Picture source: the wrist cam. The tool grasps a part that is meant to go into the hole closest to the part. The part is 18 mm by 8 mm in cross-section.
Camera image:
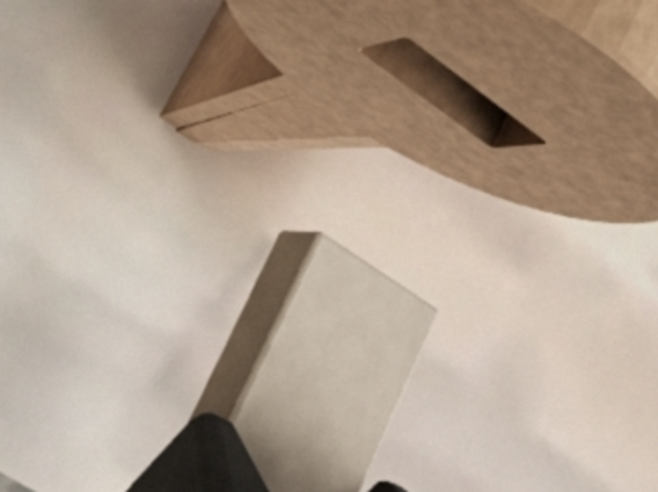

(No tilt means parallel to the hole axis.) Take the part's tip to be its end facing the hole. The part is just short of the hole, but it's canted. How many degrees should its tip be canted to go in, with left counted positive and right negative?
-2°

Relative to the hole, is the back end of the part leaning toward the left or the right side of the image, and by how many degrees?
Toward the right side, 2 degrees

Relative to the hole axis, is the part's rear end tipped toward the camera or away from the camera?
toward

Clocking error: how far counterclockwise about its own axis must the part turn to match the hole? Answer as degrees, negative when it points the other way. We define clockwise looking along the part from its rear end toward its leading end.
6

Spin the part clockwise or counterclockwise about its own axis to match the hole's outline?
counterclockwise

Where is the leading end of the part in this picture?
[361, 270]

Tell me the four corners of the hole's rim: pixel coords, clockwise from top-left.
[356, 49], [407, 36], [548, 143], [491, 148]

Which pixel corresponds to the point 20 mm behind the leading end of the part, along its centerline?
[283, 440]

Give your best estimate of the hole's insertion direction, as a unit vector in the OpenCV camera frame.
[0.44, -0.88, 0.18]

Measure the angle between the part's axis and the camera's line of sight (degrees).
76 degrees

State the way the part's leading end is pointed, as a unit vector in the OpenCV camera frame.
[0.40, -0.89, 0.23]

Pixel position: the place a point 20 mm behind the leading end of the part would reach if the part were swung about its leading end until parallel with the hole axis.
[277, 438]

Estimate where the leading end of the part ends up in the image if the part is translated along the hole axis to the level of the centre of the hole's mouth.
[448, 95]
